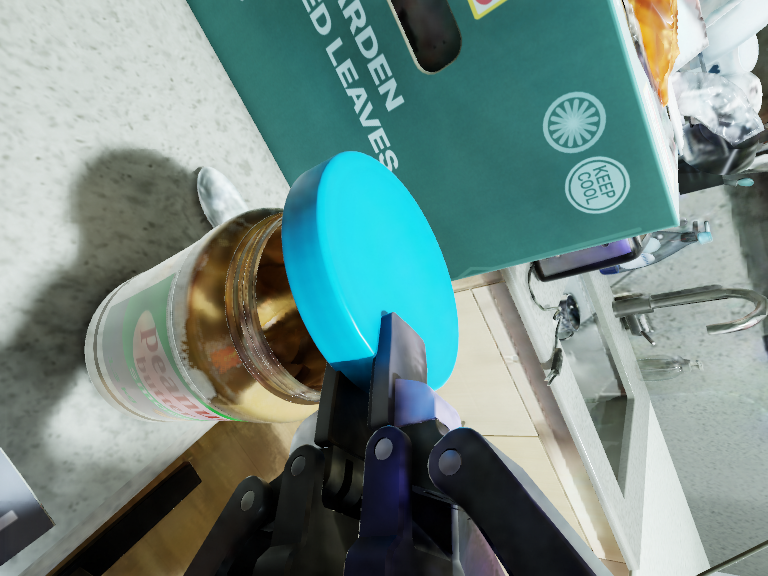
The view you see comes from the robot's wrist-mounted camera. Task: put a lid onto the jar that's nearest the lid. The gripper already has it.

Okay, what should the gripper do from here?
Tilt the lid's rear end 5° toward the bottom of the picture and 11° toward the viewer, pivoting on its leading end. Move the lid 3.6 mm toward the bottom of the picture and 6.6 mm away from the viewer. Then push it straight on.
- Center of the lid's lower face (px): [369, 279]
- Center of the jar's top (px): [334, 298]
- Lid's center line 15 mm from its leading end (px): [401, 266]
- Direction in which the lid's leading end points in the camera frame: [-0.82, 0.32, 0.47]
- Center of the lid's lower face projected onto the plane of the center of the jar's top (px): [321, 293]
